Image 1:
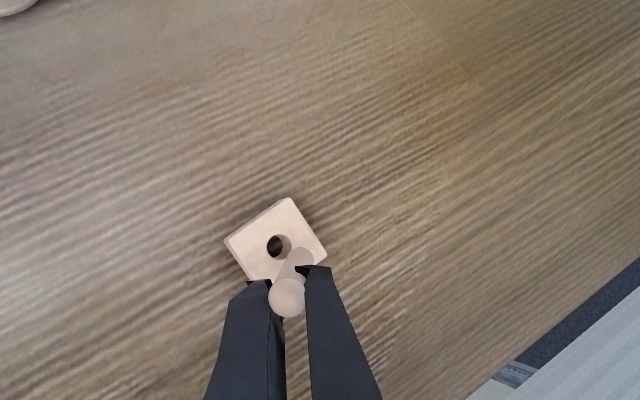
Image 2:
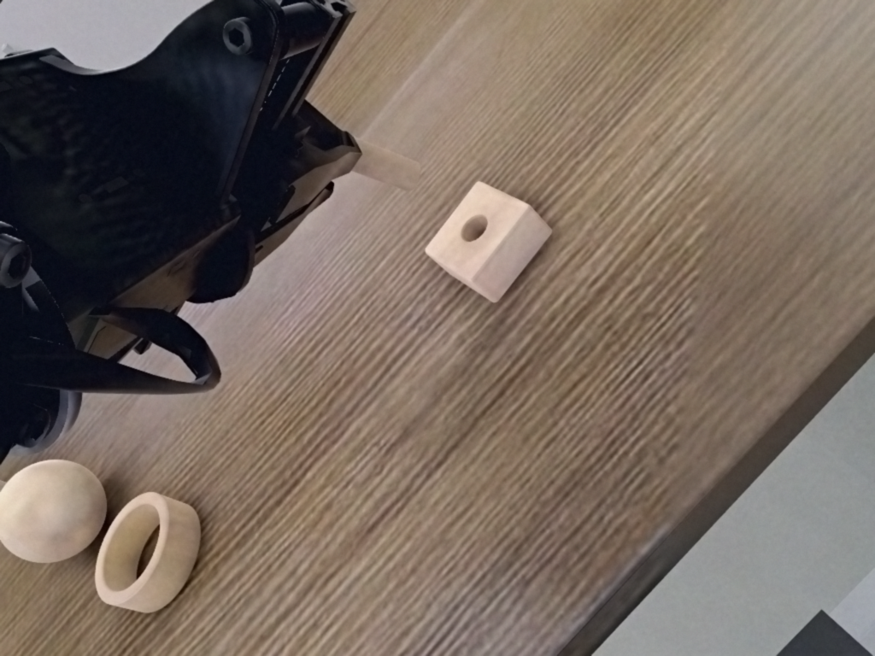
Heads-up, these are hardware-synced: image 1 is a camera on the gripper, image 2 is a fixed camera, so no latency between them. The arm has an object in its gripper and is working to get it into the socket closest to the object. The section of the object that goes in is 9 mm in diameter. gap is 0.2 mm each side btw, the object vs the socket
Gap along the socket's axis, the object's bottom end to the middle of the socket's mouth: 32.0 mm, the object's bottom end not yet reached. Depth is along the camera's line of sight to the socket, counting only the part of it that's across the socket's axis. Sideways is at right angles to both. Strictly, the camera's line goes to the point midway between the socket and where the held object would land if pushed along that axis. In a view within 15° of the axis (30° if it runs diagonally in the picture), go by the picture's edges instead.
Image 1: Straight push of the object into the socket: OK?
Not yet. Tilt the object's rear end 19.1 degrees right and 6.2 degrees up in the image, pivoting on its leading end. Shift the object 4 mm up in the image. Then push it straight in.
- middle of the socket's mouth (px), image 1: x=279, y=247
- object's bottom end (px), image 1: x=300, y=260
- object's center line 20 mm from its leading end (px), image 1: x=295, y=271
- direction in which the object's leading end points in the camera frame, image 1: [0.02, -0.03, 1.00]
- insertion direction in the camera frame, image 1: [-0.31, 0.07, 0.95]
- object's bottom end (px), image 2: x=412, y=176
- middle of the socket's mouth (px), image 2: x=473, y=227
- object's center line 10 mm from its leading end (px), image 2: x=383, y=165
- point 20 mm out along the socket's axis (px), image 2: x=436, y=191
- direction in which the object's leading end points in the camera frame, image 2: [0.81, 0.21, 0.56]
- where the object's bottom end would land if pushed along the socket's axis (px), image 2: x=473, y=236
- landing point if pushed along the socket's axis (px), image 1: x=278, y=256
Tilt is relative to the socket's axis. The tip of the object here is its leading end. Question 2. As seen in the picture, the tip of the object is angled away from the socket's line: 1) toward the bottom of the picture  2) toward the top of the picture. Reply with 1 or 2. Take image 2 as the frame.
2
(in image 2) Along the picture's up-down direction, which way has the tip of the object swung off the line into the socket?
Upward
